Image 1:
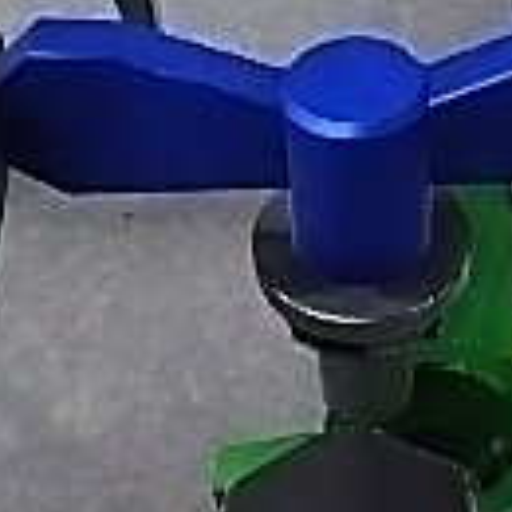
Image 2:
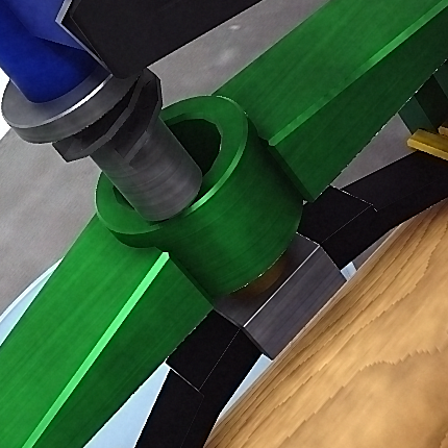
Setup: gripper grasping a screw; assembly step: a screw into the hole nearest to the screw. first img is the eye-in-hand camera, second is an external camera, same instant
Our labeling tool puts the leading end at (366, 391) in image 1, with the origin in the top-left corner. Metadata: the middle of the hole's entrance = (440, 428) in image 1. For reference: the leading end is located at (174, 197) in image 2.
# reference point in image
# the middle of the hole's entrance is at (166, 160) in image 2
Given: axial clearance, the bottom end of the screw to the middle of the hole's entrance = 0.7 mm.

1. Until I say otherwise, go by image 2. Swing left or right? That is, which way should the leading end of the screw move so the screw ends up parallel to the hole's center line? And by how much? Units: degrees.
Right, 0.9°
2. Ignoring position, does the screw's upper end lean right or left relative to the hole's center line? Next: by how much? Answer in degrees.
Right, 0.9°
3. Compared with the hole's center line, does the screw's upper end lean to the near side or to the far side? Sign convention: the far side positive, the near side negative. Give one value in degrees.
0.3
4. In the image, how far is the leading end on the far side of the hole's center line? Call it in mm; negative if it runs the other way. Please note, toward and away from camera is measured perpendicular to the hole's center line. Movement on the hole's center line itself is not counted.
-11
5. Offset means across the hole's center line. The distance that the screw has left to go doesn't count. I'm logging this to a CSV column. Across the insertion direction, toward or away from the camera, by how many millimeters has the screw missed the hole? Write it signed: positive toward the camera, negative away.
11
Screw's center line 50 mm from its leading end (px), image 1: (355, 97)
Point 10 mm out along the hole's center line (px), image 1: (443, 383)
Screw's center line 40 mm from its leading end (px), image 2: (26, 17)
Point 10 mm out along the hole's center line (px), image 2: (134, 121)
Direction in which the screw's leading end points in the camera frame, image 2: [0.59, 0.62, 0.52]
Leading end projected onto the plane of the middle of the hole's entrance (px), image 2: (176, 200)
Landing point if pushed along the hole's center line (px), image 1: (366, 394)
